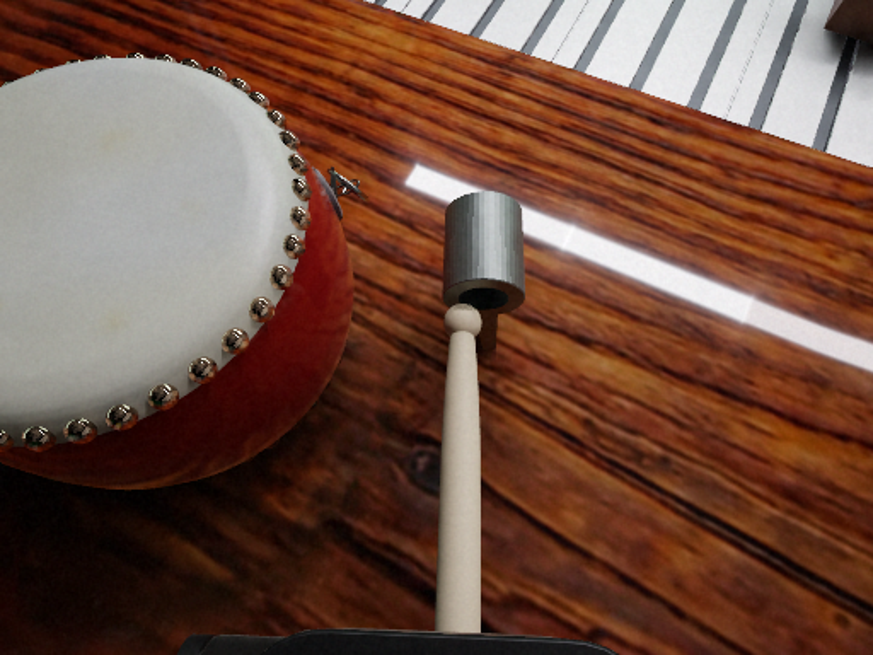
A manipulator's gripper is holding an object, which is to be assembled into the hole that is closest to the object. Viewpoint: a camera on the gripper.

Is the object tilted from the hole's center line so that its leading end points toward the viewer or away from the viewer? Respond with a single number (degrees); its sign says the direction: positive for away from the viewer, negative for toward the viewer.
4.9
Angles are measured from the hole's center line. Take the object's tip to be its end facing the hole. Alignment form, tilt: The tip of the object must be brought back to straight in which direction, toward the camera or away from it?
The tip must be brought back 4.9° toward the camera.
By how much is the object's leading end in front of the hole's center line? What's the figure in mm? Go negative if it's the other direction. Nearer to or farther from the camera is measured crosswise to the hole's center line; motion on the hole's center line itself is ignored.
-2.0
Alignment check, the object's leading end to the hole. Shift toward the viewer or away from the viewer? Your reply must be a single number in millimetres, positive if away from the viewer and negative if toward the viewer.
-2.0
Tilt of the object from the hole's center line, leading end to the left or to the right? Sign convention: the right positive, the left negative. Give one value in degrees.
-0.3
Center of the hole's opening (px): [483, 299]
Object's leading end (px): [462, 306]
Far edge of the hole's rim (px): [482, 309]
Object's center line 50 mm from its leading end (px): [461, 416]
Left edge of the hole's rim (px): [458, 299]
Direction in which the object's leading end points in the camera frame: [0.04, -0.88, 0.47]
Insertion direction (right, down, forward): [0.04, -0.92, 0.39]
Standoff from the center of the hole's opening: 2.5 mm
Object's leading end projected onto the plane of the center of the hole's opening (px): [462, 301]
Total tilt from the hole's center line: 4.9°
